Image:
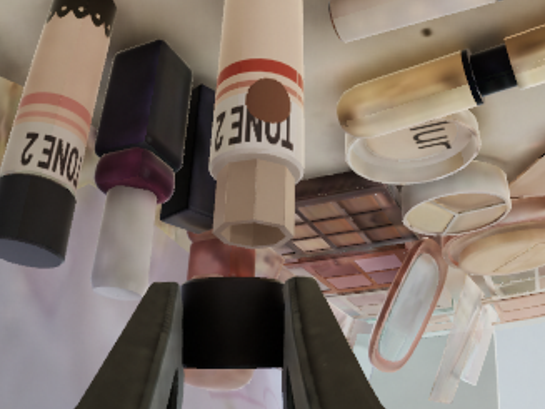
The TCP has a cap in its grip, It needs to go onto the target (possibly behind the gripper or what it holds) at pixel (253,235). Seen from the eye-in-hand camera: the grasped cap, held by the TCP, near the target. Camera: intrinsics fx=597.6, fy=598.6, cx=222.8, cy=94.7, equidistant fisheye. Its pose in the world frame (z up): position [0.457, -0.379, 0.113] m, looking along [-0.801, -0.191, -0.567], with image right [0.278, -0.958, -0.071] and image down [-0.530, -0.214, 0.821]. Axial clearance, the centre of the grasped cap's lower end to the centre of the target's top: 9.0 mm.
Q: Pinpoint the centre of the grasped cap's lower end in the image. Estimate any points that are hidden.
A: [233, 283]
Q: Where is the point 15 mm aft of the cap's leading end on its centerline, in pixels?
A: [233, 363]
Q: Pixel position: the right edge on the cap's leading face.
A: [286, 282]
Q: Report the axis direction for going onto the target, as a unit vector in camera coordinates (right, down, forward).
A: [0.07, -0.82, 0.57]
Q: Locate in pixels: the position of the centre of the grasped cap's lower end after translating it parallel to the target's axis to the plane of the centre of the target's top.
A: [236, 239]
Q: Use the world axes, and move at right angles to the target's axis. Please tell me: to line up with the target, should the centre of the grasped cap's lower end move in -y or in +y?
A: -y
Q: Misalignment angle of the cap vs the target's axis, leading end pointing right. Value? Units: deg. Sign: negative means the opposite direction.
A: -4
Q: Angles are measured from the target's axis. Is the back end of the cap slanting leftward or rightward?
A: It slants rightward.
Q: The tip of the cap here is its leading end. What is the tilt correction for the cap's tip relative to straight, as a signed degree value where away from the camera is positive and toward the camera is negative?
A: +9°
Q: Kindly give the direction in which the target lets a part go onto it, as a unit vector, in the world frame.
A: [0.00, 0.00, -1.00]
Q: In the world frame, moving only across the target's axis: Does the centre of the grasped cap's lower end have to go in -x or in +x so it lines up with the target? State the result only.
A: +x
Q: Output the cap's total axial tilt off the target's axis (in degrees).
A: 10°
